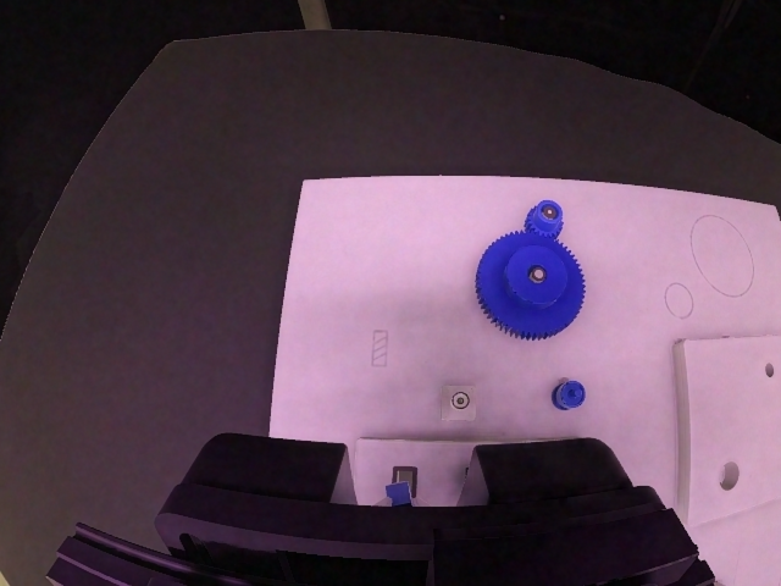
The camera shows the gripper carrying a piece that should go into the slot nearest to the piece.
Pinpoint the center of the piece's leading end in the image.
(401, 501)
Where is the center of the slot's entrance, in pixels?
(404, 490)
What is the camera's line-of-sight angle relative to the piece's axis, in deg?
13
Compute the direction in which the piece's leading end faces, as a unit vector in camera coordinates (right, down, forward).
[0.02, 0.30, 0.95]
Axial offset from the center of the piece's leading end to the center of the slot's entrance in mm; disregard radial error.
Unclear from nearly end-on: probably 5 to 26 mm. A side view would settle it.
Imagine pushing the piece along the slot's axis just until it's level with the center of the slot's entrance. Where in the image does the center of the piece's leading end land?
(404, 495)
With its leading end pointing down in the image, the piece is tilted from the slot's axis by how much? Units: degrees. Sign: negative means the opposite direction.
-3
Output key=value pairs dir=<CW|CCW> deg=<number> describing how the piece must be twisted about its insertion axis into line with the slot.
dir=CW deg=14
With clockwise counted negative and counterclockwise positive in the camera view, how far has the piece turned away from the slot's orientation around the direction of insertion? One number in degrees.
+14°
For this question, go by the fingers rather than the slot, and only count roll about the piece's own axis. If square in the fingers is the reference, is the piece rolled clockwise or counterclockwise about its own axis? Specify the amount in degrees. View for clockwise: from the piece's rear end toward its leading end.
13° counterclockwise
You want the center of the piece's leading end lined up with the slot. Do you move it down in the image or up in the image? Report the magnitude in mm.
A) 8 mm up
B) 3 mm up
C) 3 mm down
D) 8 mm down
B
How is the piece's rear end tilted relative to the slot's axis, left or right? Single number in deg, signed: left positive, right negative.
-5
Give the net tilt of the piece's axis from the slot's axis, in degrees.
6
